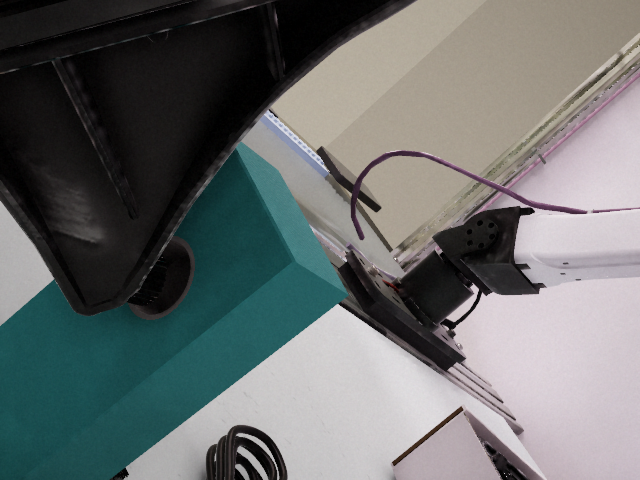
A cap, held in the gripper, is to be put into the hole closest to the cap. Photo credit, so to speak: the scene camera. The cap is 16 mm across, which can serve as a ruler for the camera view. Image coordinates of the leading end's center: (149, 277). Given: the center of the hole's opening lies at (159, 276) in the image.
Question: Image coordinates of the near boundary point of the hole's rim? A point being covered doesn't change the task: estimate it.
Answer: (185, 288)
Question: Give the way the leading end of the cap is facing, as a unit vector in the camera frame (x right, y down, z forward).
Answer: [0.66, 0.25, 0.71]
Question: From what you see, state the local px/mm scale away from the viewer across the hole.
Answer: 2.5
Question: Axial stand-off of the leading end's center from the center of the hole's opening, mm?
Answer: 2 mm
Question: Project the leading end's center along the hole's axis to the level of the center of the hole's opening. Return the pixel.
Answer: (154, 280)
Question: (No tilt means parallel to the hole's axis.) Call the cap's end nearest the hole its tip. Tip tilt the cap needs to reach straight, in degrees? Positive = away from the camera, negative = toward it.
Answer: +7°
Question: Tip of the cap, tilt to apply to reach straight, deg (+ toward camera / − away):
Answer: -7°
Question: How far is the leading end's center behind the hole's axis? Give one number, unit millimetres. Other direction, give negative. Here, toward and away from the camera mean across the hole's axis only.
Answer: 1
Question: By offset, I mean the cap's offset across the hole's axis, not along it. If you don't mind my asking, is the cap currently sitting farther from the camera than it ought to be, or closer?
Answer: farther
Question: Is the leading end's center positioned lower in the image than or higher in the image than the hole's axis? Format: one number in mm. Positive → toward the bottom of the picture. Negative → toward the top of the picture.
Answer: 1
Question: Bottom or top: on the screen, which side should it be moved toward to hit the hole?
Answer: top
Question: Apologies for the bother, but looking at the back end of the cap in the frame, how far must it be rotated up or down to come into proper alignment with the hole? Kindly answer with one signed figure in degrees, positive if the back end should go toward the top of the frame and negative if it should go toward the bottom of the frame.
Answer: +9°
